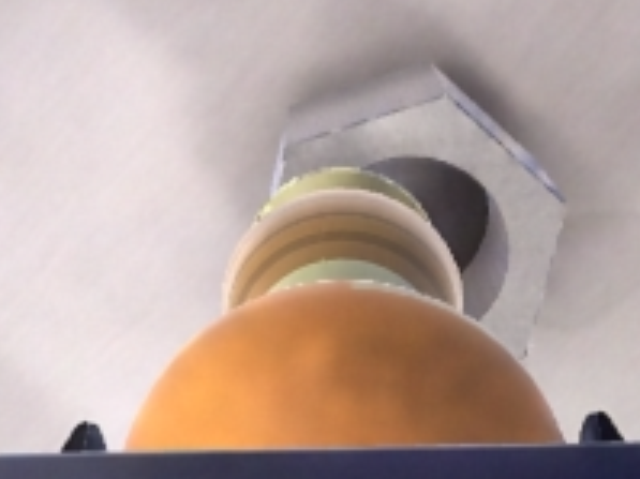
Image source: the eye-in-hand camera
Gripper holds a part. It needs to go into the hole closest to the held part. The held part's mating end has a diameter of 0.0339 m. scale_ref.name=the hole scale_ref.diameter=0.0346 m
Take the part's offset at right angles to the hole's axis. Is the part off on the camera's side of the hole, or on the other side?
the camera's side

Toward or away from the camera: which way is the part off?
Toward the camera

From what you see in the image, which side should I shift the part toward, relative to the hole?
The right

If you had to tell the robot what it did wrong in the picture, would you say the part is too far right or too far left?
I'd say it's too far left.
